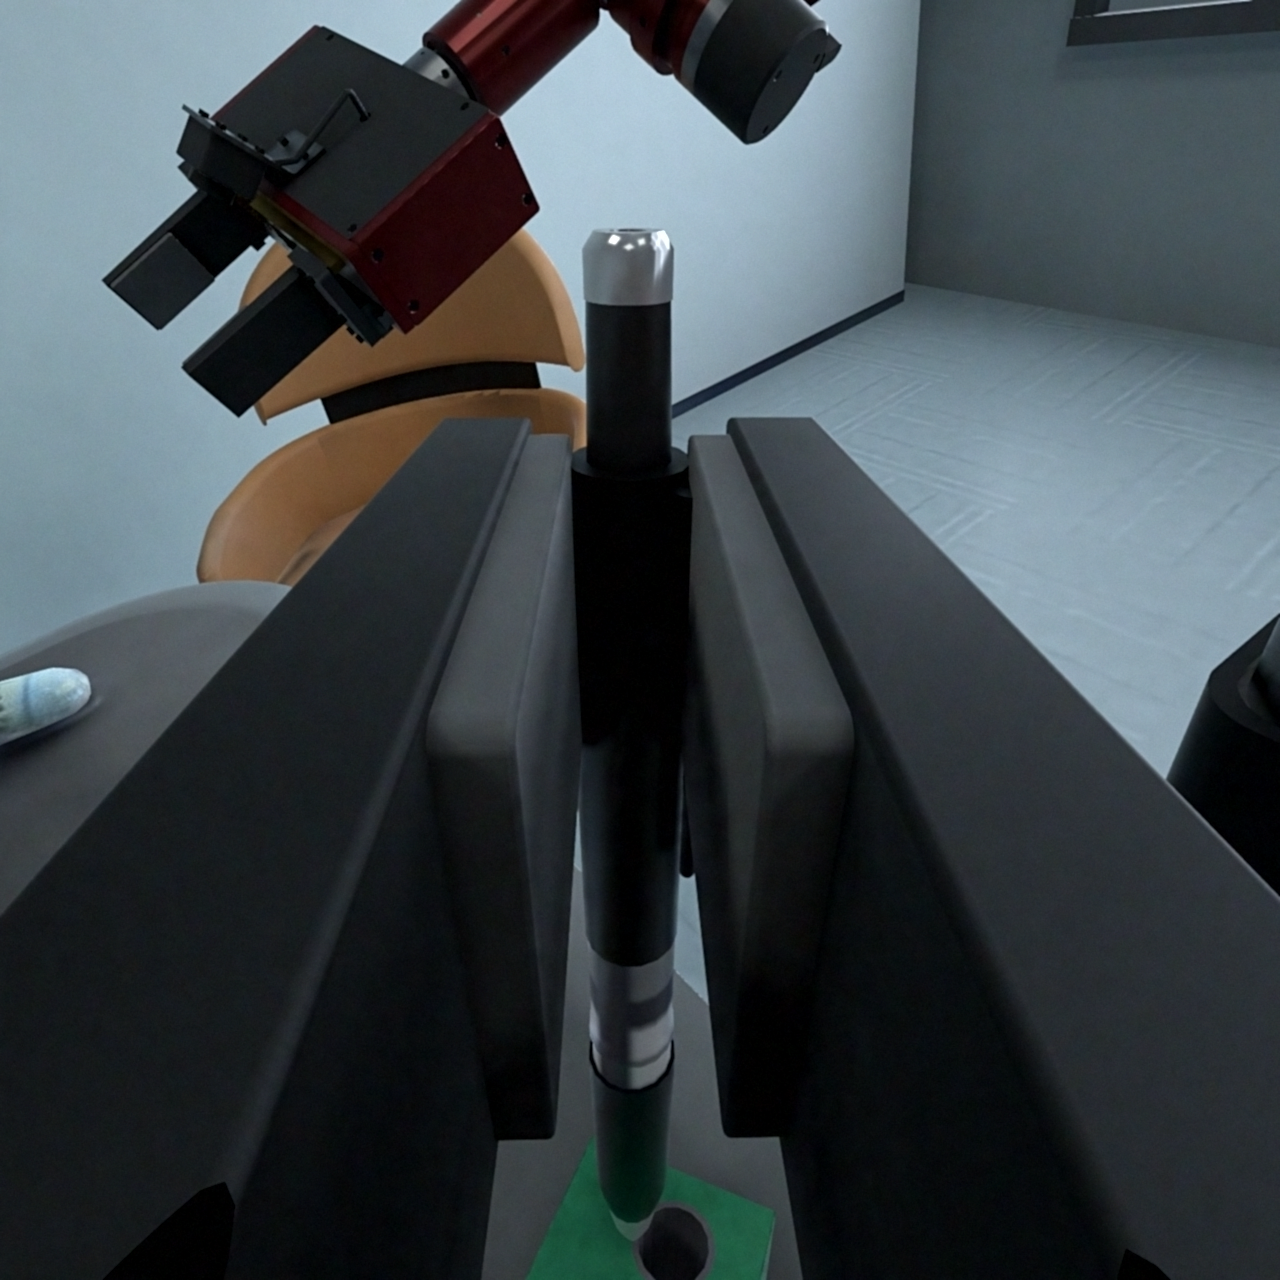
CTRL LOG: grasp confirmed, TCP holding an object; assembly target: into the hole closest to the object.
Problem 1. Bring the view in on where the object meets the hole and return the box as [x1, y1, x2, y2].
[530, 970, 840, 1280]
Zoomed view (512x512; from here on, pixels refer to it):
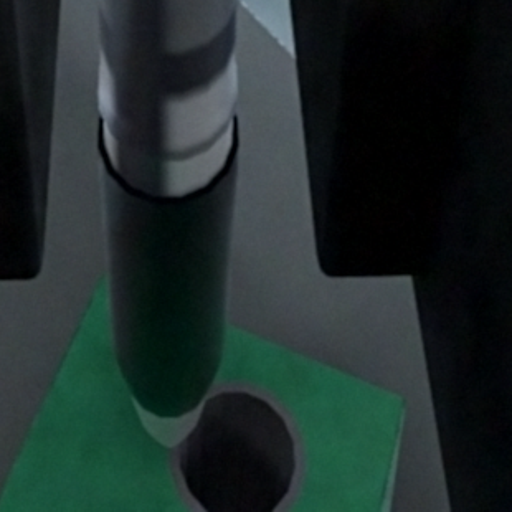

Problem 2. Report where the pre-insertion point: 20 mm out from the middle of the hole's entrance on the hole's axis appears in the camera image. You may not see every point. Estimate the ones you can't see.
(244, 326)

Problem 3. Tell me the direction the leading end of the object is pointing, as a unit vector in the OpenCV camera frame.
[0.00, 0.85, 0.53]

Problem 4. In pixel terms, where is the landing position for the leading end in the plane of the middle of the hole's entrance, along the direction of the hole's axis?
(169, 458)

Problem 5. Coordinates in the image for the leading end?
(169, 432)

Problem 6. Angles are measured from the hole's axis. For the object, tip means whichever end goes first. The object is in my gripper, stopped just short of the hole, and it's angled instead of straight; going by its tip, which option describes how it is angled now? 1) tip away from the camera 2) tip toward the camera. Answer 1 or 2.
1

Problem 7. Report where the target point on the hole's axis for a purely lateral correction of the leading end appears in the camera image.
(238, 428)

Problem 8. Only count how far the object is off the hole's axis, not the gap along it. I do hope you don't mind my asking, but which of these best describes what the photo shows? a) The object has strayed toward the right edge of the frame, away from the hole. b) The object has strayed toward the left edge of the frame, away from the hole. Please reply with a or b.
b

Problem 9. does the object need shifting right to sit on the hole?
yes

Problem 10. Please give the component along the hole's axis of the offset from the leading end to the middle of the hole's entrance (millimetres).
4.2 mm

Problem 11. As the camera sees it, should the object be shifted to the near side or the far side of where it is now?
the far side

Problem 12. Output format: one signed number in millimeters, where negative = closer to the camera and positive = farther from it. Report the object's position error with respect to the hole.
-0.9

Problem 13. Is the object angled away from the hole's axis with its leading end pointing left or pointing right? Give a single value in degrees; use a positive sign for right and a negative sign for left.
0

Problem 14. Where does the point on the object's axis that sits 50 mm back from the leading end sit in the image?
(168, 146)

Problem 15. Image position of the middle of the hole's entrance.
(237, 454)
